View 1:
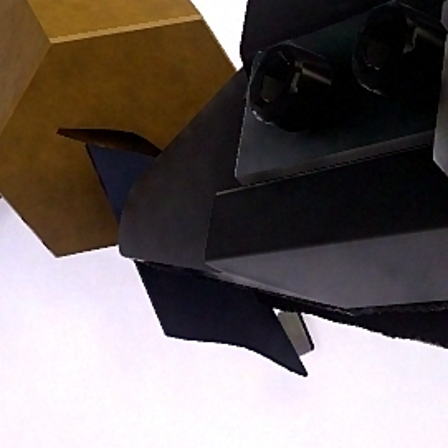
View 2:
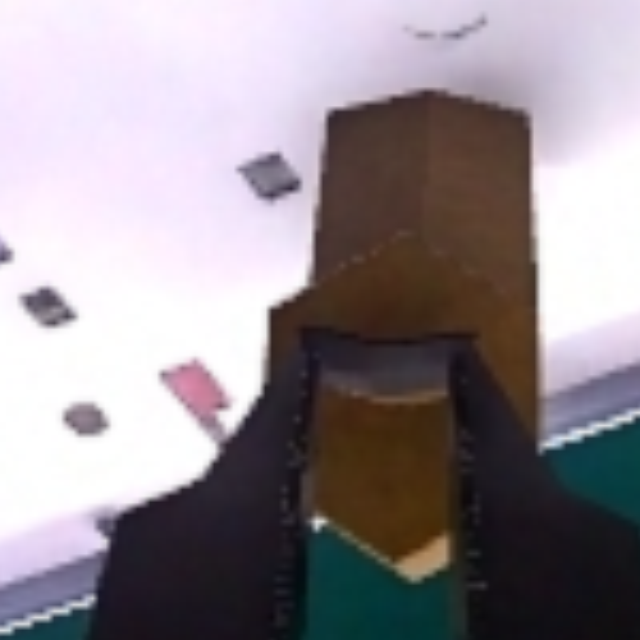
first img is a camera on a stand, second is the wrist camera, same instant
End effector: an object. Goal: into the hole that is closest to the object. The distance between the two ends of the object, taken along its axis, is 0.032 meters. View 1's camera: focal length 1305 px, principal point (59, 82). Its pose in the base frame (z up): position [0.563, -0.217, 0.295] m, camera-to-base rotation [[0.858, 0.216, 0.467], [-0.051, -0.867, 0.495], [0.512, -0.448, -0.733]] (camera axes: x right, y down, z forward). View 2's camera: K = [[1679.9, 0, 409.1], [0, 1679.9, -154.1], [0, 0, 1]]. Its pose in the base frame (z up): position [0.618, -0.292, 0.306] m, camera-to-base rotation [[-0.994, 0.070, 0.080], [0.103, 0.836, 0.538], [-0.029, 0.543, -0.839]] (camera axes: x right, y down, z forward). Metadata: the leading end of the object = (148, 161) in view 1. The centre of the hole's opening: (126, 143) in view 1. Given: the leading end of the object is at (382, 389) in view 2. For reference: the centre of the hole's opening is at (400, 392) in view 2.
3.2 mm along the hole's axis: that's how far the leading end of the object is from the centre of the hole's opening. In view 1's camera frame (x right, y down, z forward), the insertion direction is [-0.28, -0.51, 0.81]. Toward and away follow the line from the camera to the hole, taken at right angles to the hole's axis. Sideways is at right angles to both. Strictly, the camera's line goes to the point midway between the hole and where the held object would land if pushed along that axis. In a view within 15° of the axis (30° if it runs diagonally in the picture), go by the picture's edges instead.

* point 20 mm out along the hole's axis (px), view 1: (192, 257)

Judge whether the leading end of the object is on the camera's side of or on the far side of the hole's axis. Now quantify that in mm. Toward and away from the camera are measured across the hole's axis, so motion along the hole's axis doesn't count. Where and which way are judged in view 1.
far side, 1 mm

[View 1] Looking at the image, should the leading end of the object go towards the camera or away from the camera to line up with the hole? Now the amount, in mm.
towards, 1 mm
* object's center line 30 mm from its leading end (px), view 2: (388, 339)
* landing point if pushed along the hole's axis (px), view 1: (138, 145)
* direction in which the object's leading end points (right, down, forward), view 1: [-0.20, -0.47, 0.86]
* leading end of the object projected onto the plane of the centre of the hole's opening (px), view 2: (385, 394)

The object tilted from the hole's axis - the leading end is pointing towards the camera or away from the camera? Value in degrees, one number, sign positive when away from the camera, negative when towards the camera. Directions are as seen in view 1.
5.3

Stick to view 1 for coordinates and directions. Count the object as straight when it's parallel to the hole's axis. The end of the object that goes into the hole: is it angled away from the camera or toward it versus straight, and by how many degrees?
Away from the camera, 5.3°

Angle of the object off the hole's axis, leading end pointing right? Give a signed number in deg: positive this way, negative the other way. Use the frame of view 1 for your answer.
2.8
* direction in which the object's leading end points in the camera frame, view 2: [-0.03, 0.43, 0.90]
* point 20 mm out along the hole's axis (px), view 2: (383, 358)
